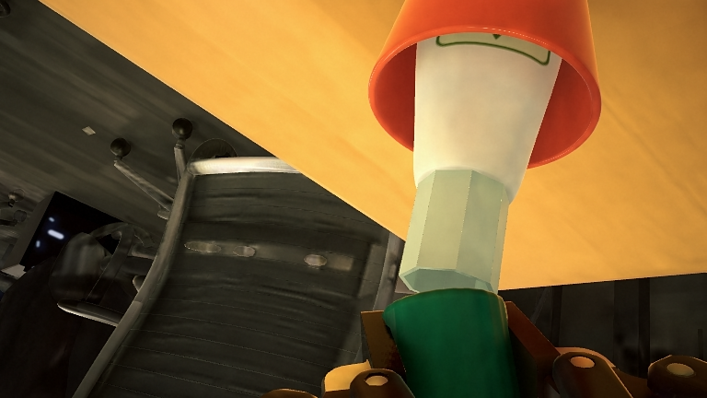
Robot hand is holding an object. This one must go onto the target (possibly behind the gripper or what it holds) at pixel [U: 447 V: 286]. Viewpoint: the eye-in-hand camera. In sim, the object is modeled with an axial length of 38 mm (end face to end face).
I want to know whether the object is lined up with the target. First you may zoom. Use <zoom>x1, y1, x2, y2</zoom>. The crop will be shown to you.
<zoom>350, 148, 600, 398</zoom>
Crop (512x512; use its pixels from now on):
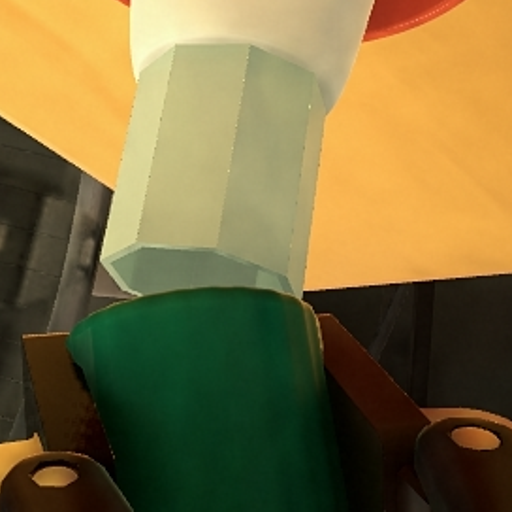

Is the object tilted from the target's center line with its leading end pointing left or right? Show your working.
Leading end at [188, 324]
20 mm back along its center line: [209, 473]
If it were straight, that would be at [164, 470]
The difference has a component of 45.0 px right
At about 7.82 px/mm, that's 45.0 / 7.82 = 5.8 mm
Its rear end leans asin(5.8 / 20) = 17° that way, so its leading end points left
=> left

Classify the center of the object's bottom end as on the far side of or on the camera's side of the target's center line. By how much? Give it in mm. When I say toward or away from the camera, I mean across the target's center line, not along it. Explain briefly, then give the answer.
Leading end at [188, 324], target at [199, 284]
Gap along the axis ≈ 7.3 mm
Pushed straight on, it lands at [196, 275]
Its miss has a component of 8.3 px towards the camera
Scale that way ≈ 2.44 px/mm
Offset = 8.3 / 2.44 = 3.4 mm
=> camera's side, 3.4 mm
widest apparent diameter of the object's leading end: 251 px
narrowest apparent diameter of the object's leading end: 74 px
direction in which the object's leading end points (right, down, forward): [-0.06, -0.88, 0.48]
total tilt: 17°
